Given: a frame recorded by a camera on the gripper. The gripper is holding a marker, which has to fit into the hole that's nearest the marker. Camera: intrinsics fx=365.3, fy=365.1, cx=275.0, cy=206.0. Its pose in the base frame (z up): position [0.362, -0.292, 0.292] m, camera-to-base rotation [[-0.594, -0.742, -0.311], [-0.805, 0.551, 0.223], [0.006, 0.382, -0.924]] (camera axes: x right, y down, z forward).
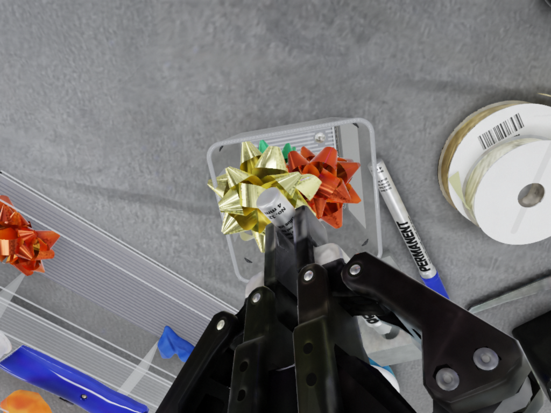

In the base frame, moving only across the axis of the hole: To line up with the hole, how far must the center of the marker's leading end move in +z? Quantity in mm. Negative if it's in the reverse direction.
-3.4
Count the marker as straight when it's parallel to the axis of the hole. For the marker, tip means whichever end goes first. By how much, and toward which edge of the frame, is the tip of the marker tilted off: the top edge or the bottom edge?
7° toward the bottom edge
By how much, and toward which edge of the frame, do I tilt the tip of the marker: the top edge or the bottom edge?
7° toward the top edge
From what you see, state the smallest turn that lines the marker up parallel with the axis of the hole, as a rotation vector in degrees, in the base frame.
[0, -7, 0]
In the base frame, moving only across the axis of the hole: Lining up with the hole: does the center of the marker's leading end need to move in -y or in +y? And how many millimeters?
0.5 mm -y
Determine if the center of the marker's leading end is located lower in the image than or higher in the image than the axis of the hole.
Lower
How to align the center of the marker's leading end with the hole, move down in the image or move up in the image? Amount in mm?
3.7 mm up
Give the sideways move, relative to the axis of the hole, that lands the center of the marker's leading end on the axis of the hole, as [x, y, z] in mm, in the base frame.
[1.4, -0.5, -3.4]
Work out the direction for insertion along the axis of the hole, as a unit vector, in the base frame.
[-0.93, 0.00, -0.37]
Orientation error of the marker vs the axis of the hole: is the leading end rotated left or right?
Right
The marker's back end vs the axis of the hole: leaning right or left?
Left
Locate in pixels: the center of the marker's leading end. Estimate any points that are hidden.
(388, 331)
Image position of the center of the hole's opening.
(389, 328)
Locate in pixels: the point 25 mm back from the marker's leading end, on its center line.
(372, 313)
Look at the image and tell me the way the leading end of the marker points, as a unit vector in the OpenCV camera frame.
[0.57, 0.63, 0.53]
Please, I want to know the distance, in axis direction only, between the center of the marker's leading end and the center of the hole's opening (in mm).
4.5
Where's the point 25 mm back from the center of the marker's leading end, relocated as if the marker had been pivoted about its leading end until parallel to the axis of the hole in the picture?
(374, 318)
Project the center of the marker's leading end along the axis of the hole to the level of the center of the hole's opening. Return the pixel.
(391, 333)
